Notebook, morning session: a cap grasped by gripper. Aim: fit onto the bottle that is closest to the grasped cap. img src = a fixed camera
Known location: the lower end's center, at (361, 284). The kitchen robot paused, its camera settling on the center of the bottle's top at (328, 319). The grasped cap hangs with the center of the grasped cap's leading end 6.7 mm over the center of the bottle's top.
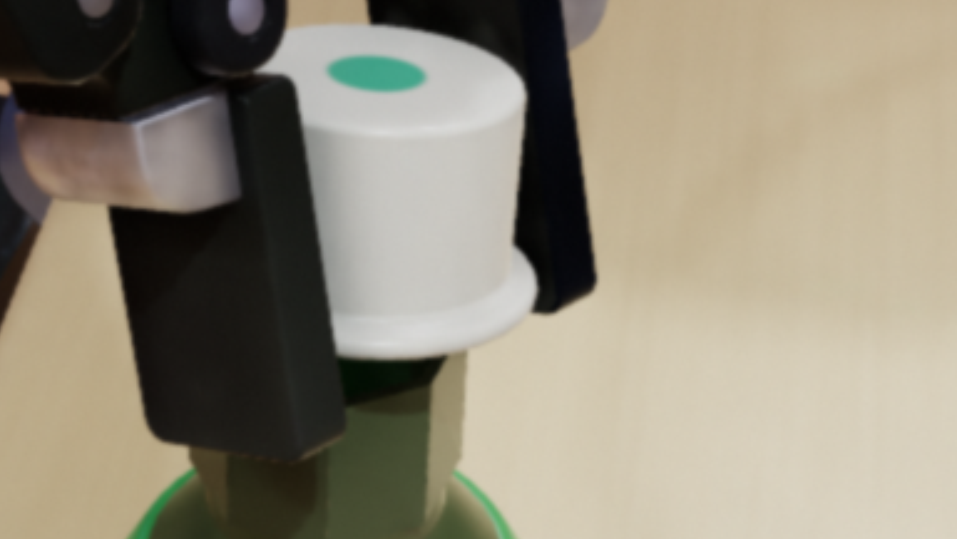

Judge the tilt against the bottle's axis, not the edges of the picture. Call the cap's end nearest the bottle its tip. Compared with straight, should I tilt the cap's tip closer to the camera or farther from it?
Farther from the camera.
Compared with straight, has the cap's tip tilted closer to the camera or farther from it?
Closer to the camera.
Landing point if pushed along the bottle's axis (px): (359, 334)
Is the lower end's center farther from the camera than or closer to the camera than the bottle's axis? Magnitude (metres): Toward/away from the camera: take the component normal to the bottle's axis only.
Closer, 0.0023 m
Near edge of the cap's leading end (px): (362, 363)
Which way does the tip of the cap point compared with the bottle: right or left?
Left
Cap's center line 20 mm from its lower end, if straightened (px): (365, 127)
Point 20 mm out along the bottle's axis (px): (331, 166)
